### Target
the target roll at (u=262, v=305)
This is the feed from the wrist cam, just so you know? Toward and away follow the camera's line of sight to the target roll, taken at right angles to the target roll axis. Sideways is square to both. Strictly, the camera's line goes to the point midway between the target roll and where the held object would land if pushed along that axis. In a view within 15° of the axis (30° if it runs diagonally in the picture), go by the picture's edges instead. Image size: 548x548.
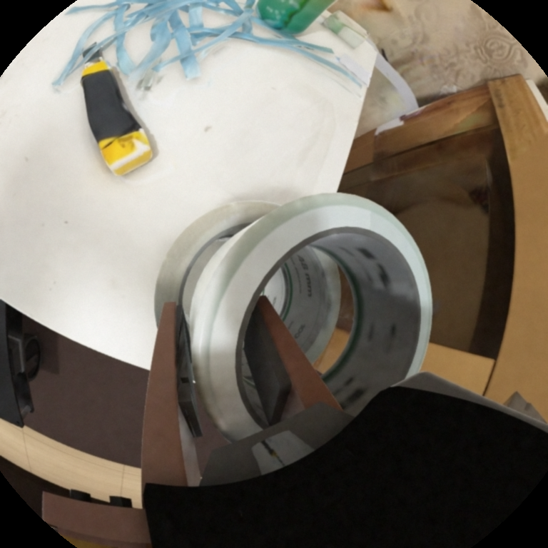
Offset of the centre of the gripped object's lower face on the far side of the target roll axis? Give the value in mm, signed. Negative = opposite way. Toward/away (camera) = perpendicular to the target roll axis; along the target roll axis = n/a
16.6
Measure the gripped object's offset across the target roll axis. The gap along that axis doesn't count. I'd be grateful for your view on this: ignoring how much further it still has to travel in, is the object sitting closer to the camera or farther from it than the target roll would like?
farther
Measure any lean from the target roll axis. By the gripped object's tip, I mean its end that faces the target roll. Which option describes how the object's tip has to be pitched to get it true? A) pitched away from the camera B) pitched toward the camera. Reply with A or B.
B
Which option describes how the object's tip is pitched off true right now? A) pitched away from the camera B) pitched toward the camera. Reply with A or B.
A
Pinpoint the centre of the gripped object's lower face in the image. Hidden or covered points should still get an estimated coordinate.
[295, 321]
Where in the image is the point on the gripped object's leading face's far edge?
[360, 350]
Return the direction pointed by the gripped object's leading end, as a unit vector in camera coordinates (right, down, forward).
[-0.36, -0.03, 0.93]
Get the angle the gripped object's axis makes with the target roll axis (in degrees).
5°
